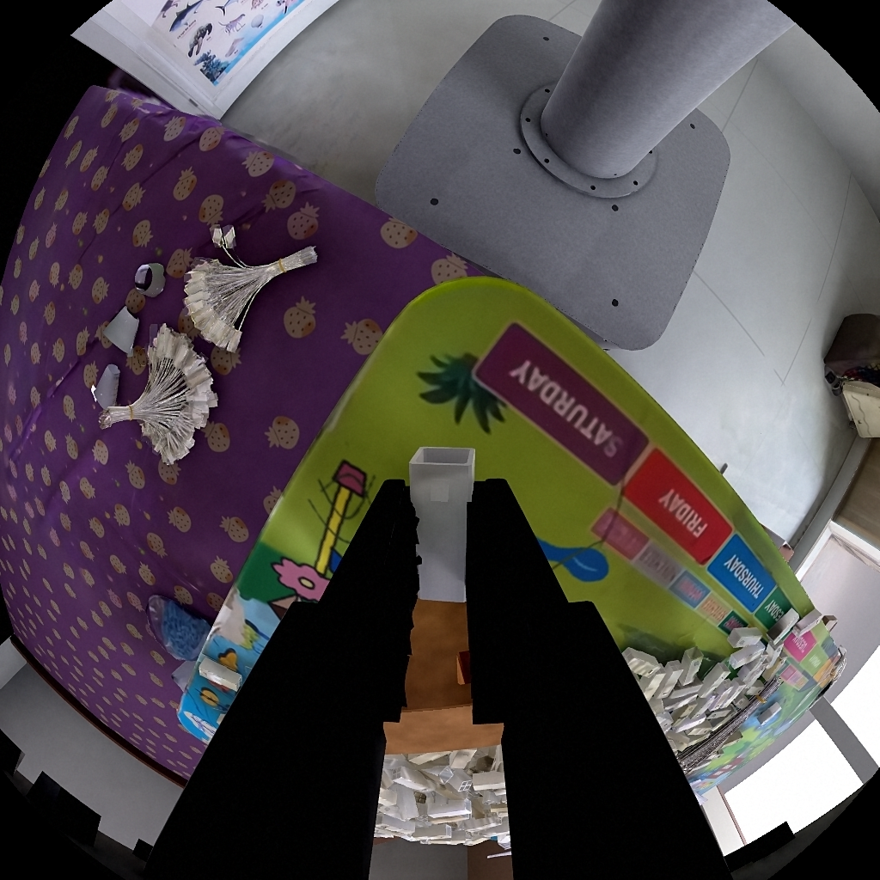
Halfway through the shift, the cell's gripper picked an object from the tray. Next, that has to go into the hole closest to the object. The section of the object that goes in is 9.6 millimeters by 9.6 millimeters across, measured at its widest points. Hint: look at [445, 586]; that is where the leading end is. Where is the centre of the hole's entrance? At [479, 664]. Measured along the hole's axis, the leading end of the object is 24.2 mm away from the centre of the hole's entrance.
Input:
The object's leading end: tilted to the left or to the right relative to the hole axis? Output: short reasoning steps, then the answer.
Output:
Leading end at [445, 586]
20 mm back along its center line: [444, 489]
If it were straight, that would be at [421, 491]
The difference has a component of 22.2 px to the right
At about 6.0 px/mm, that's 22.2 / 6.0 = 3.7 mm
Its rear end leans asin(3.7 / 20) = 11° that way, so its leading end points to the left
Answer: Left
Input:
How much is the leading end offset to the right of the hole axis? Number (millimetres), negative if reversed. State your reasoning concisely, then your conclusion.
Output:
Leading end at [445, 586], hole at [479, 664]
Gap along the axis ≈ 24.2 mm
Pushed straight in, it lands at [465, 667]
Its miss has a component of 14.3 px to the left
Scale that way ≈ 4.5 px/mm
Offset = 14.3 / 4.5 = 3.2 mm
Answer: -3.2
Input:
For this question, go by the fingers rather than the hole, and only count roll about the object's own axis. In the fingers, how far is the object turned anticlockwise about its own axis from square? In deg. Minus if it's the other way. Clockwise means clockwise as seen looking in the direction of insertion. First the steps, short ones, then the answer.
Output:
Across its leading end, its midline runs from [422, 585] to [468, 588]
Square in the fingers, that would run from [421, 586] to [468, 586]
So it's rolled about 7° clockwise
Answer: -7
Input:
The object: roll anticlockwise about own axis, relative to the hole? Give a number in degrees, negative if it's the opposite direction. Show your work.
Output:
Across its leading end, its midline runs from [422, 585] to [468, 588]
Matched to the hole, that would run from [421, 586] to [468, 586]
So it's rolled about 8° clockwise
Answer: -8
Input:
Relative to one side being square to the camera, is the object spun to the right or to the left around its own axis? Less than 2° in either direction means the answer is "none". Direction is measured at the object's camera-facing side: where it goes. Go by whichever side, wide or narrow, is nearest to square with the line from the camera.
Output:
Left
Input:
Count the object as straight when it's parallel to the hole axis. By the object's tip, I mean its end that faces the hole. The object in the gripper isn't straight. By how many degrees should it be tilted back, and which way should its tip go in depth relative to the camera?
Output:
2°, tip toward the camera
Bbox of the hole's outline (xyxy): [456, 645, 505, 684]
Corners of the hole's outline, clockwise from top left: [456, 652], [499, 645], [505, 677], [457, 684]
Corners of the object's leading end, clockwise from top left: [426, 572], [470, 575], [466, 602], [417, 598]
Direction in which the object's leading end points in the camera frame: [0.01, 0.97, 0.25]
